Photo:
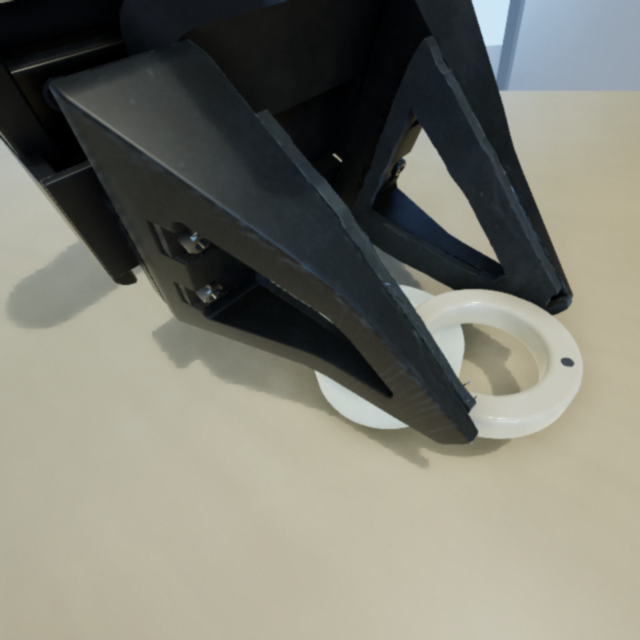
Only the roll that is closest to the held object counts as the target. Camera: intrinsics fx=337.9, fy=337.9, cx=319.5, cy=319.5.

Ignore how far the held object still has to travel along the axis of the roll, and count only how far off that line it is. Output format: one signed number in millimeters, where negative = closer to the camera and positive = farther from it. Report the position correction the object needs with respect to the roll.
8.1
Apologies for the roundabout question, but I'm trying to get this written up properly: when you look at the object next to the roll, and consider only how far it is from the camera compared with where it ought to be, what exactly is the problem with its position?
It's too close to the camera
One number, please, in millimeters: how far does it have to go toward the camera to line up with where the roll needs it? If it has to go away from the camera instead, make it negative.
-8.1 mm
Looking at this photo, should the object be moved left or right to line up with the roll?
It should be moved left.
